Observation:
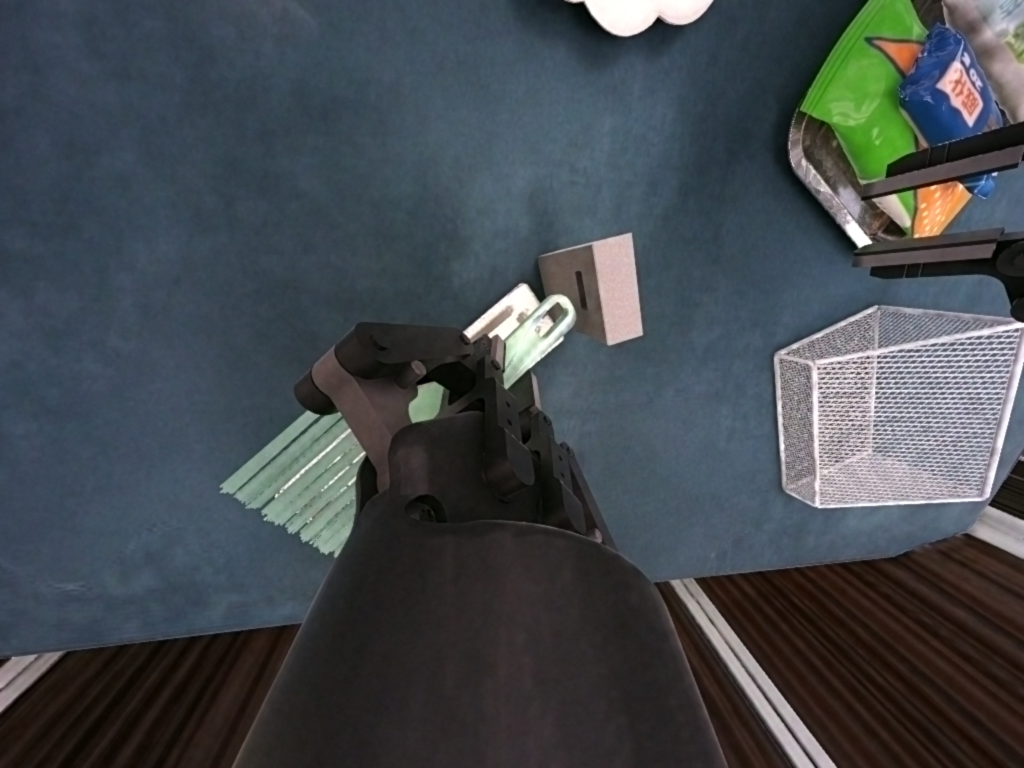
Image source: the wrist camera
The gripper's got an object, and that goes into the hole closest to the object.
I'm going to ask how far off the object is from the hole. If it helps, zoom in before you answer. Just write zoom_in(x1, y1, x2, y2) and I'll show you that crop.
zoom_in(470, 230, 620, 380)
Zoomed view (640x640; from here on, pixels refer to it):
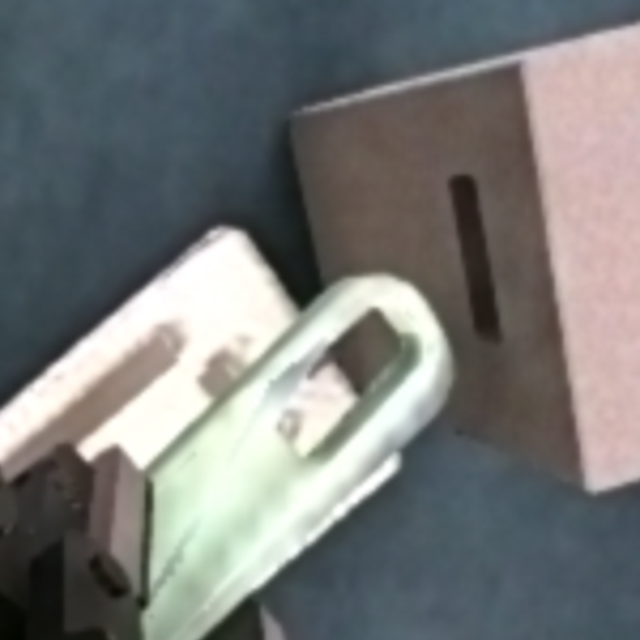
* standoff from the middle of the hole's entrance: 0.009 m
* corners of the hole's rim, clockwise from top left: [447, 176], [474, 174], [503, 346], [476, 339]
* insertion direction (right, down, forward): [0.95, -0.30, 0.07]
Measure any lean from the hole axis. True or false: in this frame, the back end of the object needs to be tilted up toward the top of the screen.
True
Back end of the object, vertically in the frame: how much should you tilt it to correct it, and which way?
26°, up
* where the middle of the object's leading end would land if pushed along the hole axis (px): [485, 291]
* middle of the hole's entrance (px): [475, 260]
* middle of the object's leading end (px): [421, 311]
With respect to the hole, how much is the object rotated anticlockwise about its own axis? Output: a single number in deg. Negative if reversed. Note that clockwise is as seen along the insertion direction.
0
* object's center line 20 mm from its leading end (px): [316, 410]
